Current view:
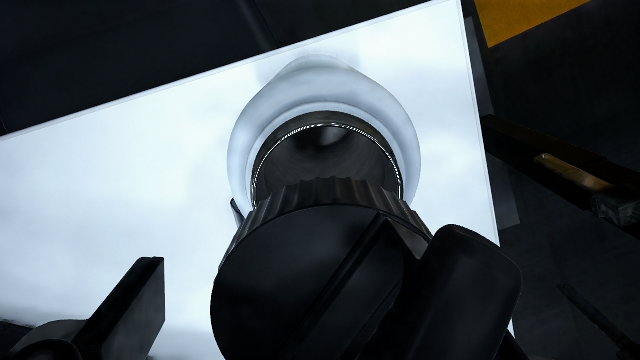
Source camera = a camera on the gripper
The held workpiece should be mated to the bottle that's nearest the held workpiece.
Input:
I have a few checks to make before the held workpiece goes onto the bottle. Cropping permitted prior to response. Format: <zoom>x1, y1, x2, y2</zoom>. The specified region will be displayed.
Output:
<zoom>170, 20, 510, 360</zoom>
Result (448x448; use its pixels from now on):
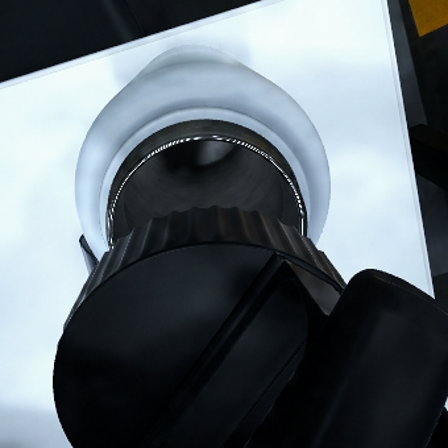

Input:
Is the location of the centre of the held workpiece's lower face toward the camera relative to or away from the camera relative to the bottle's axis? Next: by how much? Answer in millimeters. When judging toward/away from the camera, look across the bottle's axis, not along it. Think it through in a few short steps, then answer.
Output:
Leading end at [213, 333], bottle at [206, 233]
Gap along the axis ≈ 26.8 mm
Pushed straight on, it lands at [208, 283]
Its miss has a component of 50.5 px away from the camera
Scale that way ≈ 3.11 px/mm
Offset = 50.5 / 3.11 = 16.2 mm
So: 16.2 mm away

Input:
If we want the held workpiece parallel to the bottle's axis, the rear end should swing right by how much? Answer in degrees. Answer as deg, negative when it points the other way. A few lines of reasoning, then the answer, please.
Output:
Leading end at [213, 333]
30 mm back along its center line: [219, 418]
If it were straight, that would be at [220, 418]
The difference has a component of 1.1 px left
At about 5.11 px/mm, that's 1.1 / 5.11 = 0.2 mm
Its rear end leans asin(0.2 / 30) = 0° that way
So: 0

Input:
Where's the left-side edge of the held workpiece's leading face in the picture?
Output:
[77, 345]

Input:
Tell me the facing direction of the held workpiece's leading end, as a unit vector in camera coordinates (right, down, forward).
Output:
[-0.01, -0.33, 0.94]

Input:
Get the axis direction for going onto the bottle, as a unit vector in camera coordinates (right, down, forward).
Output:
[-0.02, -0.33, 0.94]

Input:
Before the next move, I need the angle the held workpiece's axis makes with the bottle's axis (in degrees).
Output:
0
